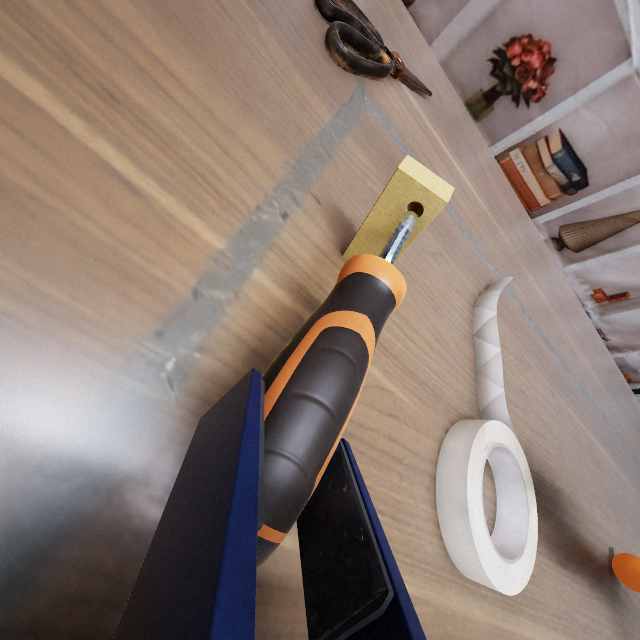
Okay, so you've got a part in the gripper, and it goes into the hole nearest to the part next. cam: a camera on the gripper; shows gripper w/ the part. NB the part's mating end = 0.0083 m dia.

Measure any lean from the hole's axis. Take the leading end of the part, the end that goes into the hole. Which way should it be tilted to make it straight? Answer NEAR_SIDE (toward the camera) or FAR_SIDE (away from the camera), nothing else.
FAR_SIDE
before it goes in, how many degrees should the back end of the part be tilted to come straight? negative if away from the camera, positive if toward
+8.8°
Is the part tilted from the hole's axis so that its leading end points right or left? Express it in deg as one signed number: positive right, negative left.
+0.1
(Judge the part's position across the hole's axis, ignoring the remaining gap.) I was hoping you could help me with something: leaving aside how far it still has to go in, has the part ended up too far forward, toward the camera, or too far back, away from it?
back
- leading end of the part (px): (410,217)
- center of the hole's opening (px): (414,210)
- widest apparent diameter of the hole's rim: 18 px
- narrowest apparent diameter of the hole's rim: 17 px
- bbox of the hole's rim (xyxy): [406, 201, 423, 218]
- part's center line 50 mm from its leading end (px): (374,279)
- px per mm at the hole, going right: 1.8
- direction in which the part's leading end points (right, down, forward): [0.49, -0.75, 0.44]
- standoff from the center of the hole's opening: 5.2 mm
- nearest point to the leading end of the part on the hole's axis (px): (412,214)
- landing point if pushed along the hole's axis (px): (413,213)
